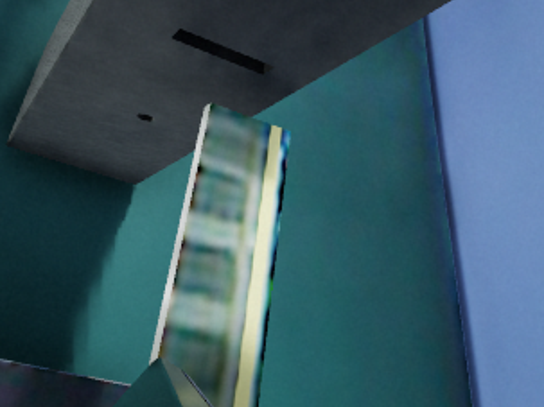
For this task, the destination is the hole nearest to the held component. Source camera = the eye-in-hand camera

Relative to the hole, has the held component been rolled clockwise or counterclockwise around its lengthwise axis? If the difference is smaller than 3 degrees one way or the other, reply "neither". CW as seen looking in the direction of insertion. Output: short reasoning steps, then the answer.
Across its leading end, its midline runs from [207, 103] to [287, 133]
Matched to the hole, that would run from [207, 104] to [287, 133]
So it's rolled about 1° clockwise
Final answer: neither
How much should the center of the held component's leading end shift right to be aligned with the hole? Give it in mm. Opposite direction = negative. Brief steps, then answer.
Leading end at [248, 119], hole at [223, 52]
Gap along the axis ≈ 8.3 mm
Pushed straight in, it lands at [256, 79]
Its miss has a component of 37.5 px right
Scale that way ≈ 5.36 px/mm
Offset = 37.5 / 5.36 = 7.0 mm
Final answer: -7.0
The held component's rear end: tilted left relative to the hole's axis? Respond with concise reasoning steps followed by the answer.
Leading end at [248, 119]
30 mm back along its center line: [221, 290]
If it were straight, that would be at [215, 291]
The difference has a component of 5.0 px right
At about 6.29 px/mm, that's 5.0 / 6.29 = 0.8 mm
Its rear end leans asin(0.8 / 30) = 2° that way, so its leading end points left
Final answer: No
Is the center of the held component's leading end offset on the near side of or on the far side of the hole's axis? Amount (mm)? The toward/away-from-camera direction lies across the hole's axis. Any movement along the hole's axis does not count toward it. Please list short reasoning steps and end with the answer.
Leading end at [248, 119], hole at [223, 52]
Gap along the axis ≈ 8.3 mm
Pushed straight in, it lands at [256, 79]
Its miss has a component of 19.7 px to the far side
Scale that way ≈ 2.41 px/mm
Offset = 19.7 / 2.41 = 8.2 mm
Final answer: 8.2 mm to the far side
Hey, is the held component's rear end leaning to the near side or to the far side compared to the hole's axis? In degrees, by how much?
3 degrees to the near side
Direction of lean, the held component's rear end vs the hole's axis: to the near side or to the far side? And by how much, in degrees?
3 degrees to the near side
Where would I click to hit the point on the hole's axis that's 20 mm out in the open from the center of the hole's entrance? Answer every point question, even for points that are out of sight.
[199, 158]
